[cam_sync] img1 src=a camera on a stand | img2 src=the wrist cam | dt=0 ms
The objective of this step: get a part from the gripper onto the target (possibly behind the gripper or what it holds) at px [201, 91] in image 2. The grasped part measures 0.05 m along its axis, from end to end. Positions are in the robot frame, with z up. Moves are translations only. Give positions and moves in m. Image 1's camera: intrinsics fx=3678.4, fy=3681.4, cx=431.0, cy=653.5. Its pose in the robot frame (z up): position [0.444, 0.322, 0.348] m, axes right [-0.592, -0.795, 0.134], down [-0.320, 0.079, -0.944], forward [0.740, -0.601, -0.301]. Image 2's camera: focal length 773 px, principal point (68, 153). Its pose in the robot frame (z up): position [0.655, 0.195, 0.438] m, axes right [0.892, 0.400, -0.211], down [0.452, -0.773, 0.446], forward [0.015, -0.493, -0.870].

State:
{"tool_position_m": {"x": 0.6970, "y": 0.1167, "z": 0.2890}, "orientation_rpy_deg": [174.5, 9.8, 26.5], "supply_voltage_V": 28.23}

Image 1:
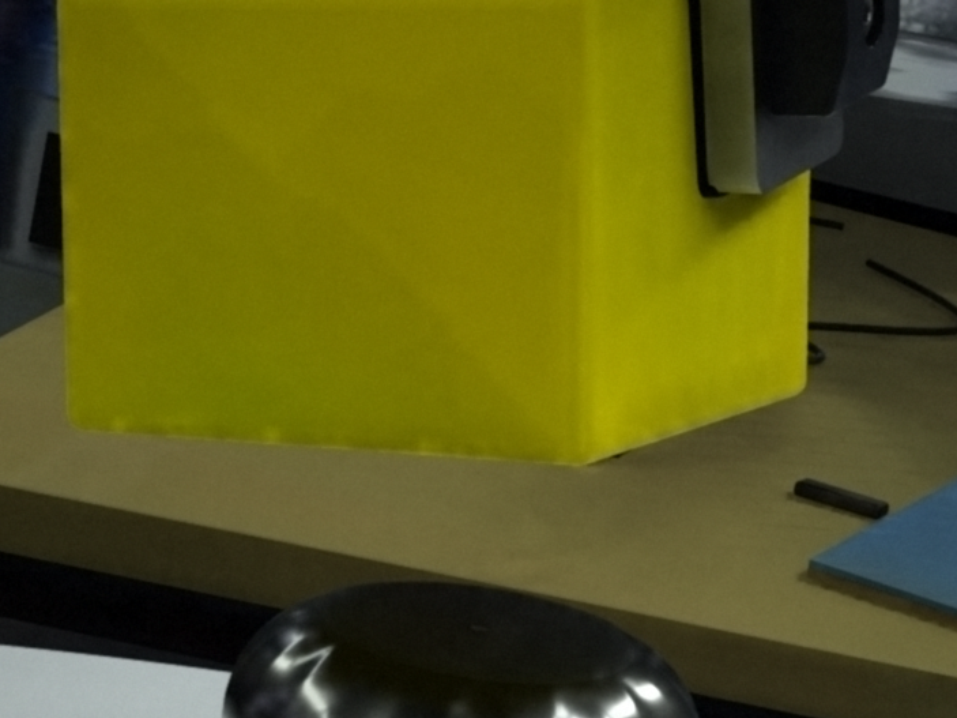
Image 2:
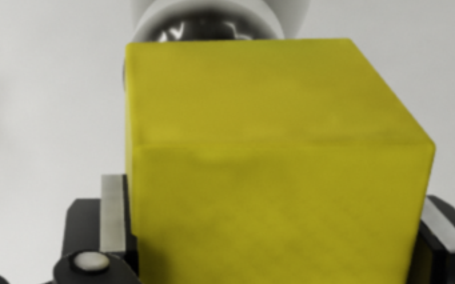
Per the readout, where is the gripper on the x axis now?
0.6970 m
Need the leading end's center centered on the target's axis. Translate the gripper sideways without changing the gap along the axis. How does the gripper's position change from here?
{"x": -0.0090, "y": 0.0004, "z": 0.0000}
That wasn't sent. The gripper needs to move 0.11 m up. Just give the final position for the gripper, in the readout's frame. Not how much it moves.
{"x": 0.6970, "y": 0.1167, "z": 0.3990}
